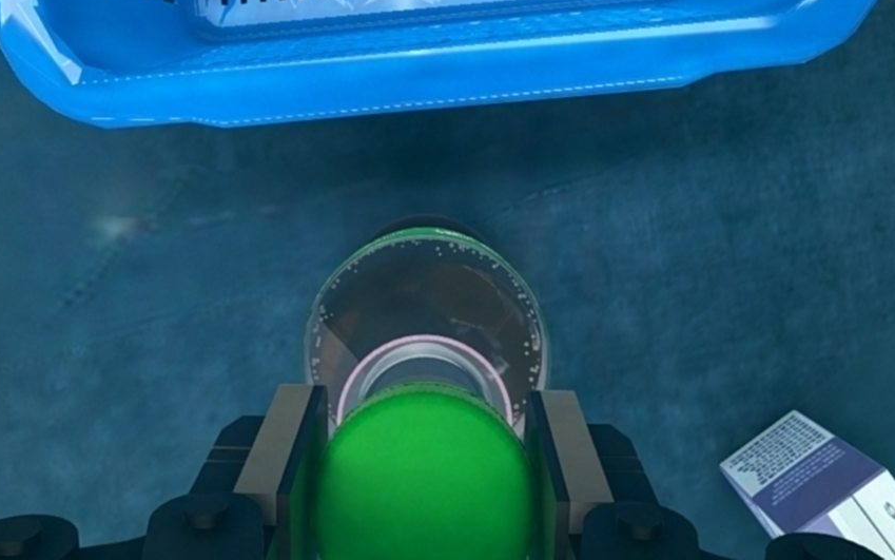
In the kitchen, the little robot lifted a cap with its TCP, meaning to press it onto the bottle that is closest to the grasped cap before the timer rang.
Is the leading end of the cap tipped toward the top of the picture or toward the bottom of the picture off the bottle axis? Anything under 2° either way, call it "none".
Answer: down

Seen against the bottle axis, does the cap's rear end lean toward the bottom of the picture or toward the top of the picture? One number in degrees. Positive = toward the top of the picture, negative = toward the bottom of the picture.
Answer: 8.6

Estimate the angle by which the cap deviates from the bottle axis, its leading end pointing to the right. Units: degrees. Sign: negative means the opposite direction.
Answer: 0.5

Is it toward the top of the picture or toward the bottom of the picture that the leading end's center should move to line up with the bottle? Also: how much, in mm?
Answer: down, 1.8 mm

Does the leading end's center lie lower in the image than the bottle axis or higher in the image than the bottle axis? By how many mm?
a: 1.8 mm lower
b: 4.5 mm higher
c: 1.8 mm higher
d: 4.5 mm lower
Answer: c
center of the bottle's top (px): [424, 446]
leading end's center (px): [424, 488]
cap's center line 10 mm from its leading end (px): [423, 500]
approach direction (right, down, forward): [0.00, -0.05, 1.00]
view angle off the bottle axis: 15.1°
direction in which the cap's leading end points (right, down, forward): [0.01, 0.10, 1.00]
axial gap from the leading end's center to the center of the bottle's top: 29.8 mm
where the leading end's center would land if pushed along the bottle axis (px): [425, 435]
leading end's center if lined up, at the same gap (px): [423, 501]
